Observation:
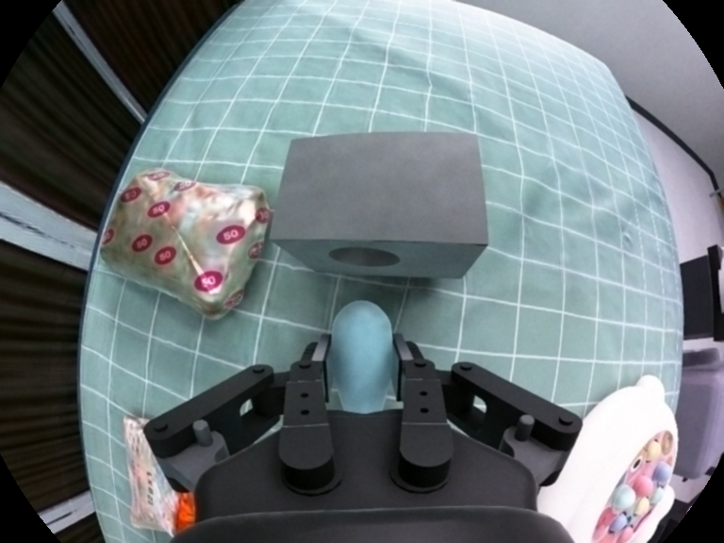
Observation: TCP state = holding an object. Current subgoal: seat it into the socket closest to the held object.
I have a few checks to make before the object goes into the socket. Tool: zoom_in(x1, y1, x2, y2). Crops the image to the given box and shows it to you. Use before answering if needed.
zoom_in(270, 180, 490, 400)
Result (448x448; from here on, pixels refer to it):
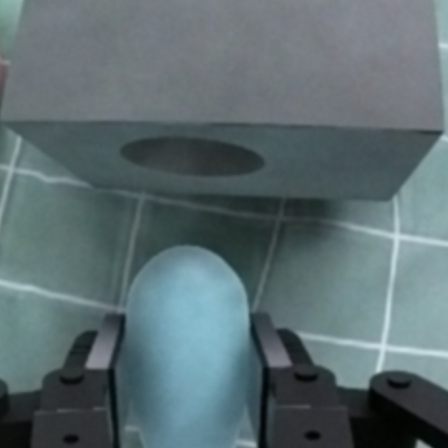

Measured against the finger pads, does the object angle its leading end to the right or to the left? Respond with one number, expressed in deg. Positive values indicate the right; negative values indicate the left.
-1

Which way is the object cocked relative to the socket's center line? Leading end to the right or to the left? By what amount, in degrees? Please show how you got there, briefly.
Leading end at (185, 245)
30 mm back along its center line: (188, 363)
If it were straight, that would be at (175, 363)
The difference has a component of 12.4 px to the right
At about 3.96 px/mm, that's 12.4 / 3.96 = 3.1 mm
Its tail end leans asin(3.1 / 30) = 6° that way, so its leading end points to the left
=> 6° left

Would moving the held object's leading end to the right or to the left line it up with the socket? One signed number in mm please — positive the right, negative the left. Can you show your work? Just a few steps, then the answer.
Leading end at (185, 245), socket at (192, 159)
Gap along the axis ≈ 21.5 mm
Pushed straight in, it lands at (192, 164)
Its miss has a component of 0.6 px to the right
Scale that way ≈ 3.87 px/mm
Offset = 0.6 / 3.87 = 0.2 mm
=> -0.2
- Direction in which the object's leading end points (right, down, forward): [-0.02, -0.99, 0.17]
